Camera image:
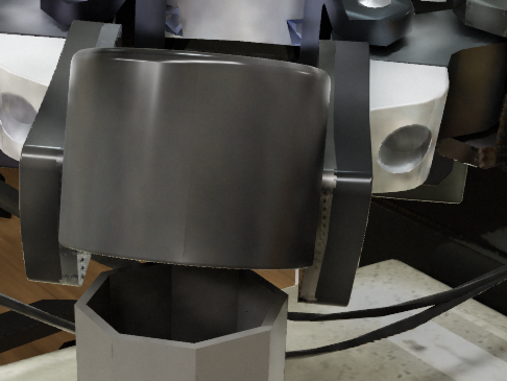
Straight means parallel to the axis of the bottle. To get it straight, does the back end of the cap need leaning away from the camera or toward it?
Toward the camera

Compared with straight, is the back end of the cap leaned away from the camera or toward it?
Away from the camera

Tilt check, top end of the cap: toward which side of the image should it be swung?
Left

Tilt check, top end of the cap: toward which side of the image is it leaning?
Right

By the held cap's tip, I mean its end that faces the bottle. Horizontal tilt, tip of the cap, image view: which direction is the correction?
Right
